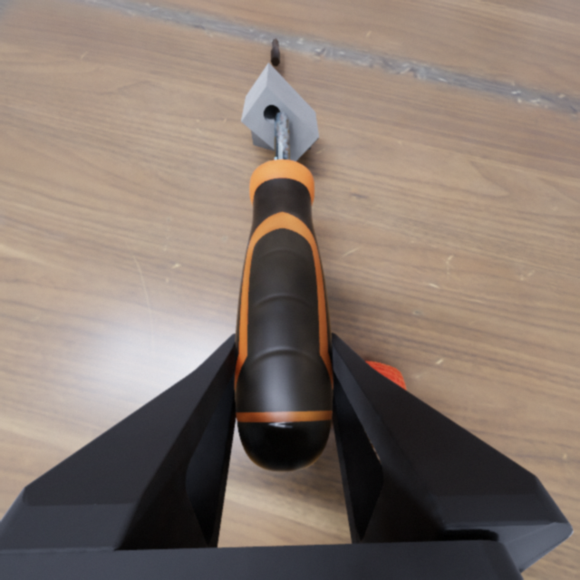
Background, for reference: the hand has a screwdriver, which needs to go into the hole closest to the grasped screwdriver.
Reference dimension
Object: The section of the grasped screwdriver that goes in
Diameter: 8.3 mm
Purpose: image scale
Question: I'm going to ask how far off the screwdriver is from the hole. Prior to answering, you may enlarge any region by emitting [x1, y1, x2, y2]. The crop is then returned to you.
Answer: [230, 60, 330, 160]
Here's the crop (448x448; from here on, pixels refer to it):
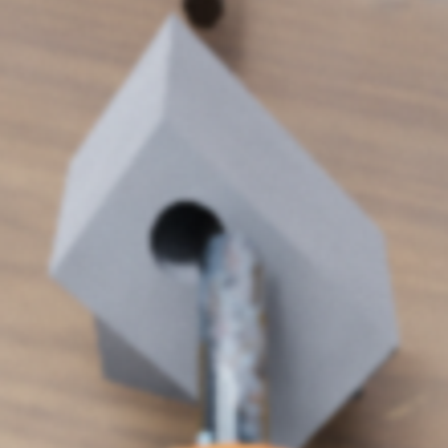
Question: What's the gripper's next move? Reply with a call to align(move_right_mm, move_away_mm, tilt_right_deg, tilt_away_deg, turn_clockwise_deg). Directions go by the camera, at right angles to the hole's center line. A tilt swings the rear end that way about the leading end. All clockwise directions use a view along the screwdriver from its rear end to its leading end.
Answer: align(-5.6, -1.3, -1, -12, 0)
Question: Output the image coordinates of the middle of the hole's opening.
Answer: (188, 243)
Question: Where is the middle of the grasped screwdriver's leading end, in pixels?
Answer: (231, 263)
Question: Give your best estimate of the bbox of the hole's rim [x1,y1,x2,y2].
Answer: [149, 201, 226, 283]
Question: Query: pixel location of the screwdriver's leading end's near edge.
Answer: (233, 231)
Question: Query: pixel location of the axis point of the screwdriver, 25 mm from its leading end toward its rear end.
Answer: (232, 402)
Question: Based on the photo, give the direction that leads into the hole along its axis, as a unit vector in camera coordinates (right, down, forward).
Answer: [-0.01, -0.82, 0.58]
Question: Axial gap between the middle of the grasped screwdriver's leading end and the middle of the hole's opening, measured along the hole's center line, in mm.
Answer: 1.8 mm
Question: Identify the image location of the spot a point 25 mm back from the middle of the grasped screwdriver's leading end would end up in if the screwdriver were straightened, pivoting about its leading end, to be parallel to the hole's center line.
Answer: (230, 361)
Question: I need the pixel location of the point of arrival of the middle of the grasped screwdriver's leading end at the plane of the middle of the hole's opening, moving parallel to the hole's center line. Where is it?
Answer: (231, 257)
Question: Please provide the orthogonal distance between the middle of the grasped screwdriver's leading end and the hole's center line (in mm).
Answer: 5.7 mm
